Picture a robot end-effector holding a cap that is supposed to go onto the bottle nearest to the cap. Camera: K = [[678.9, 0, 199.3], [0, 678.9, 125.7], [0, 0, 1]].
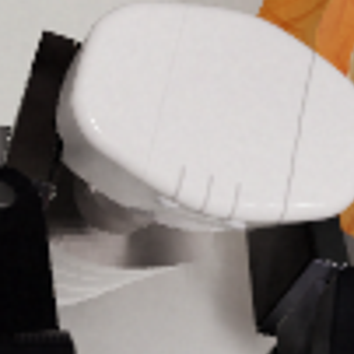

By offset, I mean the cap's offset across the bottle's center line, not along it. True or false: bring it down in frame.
True
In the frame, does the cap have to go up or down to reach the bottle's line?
It has to go down in the frame.
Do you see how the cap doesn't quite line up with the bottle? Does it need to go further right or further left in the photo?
It needs to go further left.
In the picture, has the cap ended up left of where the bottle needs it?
No
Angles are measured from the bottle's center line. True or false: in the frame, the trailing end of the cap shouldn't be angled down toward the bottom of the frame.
True
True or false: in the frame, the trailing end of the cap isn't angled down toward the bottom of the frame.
False
